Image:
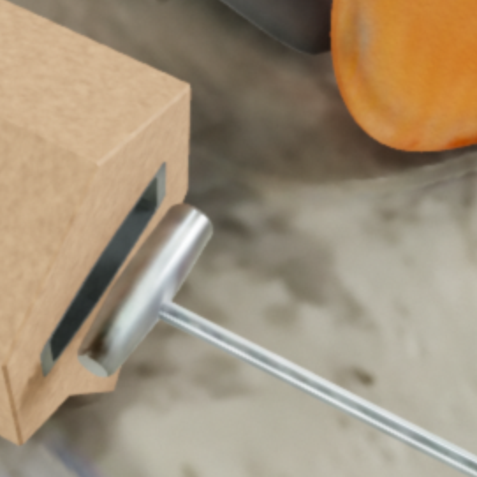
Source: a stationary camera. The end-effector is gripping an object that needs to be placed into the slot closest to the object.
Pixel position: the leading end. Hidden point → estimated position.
(119, 276)

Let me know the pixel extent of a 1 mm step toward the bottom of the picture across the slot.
5.0

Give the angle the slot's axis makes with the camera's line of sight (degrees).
75.1

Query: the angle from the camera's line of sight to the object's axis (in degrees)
75.0

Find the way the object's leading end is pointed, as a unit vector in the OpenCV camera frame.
[-0.85, -0.44, 0.31]

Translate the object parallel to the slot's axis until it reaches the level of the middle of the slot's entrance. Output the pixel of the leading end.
(99, 266)

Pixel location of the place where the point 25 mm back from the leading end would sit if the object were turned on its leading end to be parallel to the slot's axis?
(232, 334)

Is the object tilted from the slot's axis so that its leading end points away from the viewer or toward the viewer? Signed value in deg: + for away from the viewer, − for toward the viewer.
0.6

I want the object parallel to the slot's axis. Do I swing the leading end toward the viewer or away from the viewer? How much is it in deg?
0.6° toward

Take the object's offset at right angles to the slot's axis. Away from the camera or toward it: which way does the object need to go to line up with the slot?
away

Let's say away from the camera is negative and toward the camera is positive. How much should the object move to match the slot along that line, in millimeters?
-5.1 mm
